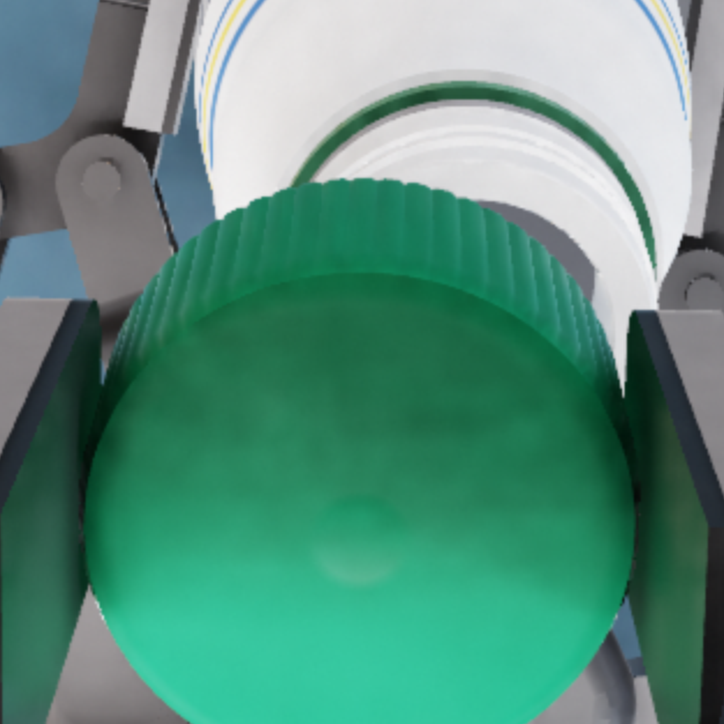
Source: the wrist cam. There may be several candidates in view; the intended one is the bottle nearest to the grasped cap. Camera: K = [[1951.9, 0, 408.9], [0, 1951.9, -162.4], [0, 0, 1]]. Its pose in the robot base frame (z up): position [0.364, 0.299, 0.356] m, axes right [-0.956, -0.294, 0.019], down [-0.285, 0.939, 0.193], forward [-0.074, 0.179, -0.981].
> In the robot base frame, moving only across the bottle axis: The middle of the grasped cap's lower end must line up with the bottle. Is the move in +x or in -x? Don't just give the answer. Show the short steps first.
Move right ≈ 9.6 mm, along [-0.94, -0.34, 0.00]
Move away from the camera ≈ 2.4 mm, along [-0.34, 0.94, 0.00]
x: 9.6 × -0.94 + 2.4 × -0.34 = -9.8 mm
=> -x
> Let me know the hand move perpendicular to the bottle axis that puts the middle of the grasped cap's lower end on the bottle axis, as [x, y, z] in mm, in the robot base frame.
[-9.9, -1.0, 0.0]
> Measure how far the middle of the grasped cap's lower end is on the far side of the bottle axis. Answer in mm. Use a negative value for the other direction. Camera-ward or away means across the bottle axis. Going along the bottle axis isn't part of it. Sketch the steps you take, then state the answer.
Leading end at (362, 421), bottle at (470, 335)
Gap along the axis ≈ 19.5 mm
Pushed straight on, it lands at (363, 316)
Its miss has a component of 25.0 px toward the camera
Scale that way ≈ 10.27 px/mm
Offset = 25.0 / 10.27 = 2.4 mm
=> -2.4
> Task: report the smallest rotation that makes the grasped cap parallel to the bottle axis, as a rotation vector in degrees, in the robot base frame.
[0, 0, 0]
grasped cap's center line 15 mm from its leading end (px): (360, 520)
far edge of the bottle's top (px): (478, 509)
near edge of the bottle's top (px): (462, 155)
